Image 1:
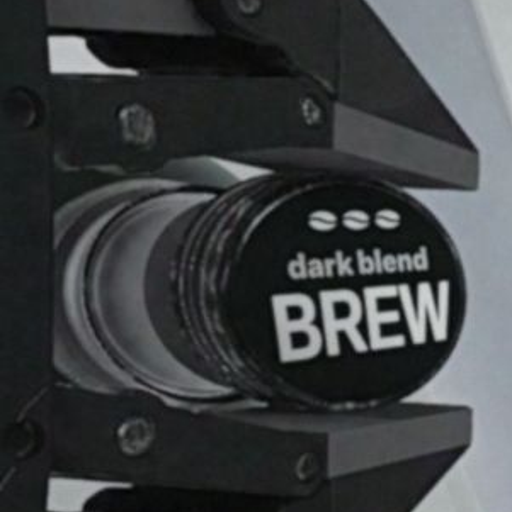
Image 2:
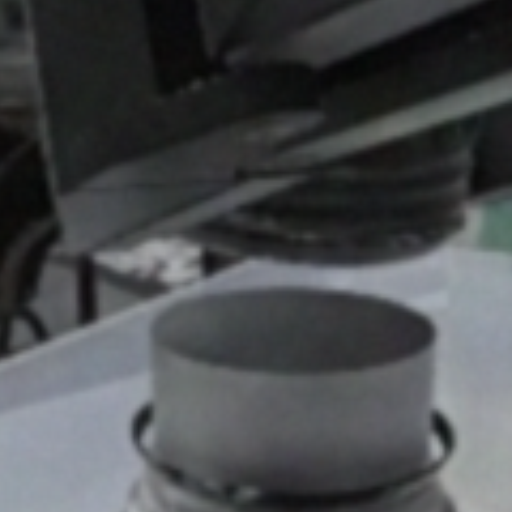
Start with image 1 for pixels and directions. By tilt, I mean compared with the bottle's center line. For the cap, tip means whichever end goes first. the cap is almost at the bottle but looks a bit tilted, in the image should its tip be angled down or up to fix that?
its tip should be angled down.
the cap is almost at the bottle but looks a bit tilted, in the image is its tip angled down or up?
its tip is angled up.
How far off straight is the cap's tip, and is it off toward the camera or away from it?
7°, away from the camera
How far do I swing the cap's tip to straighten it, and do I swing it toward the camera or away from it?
7°, toward the camera
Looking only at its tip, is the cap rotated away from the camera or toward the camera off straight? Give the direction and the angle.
Away from the camera, 7°
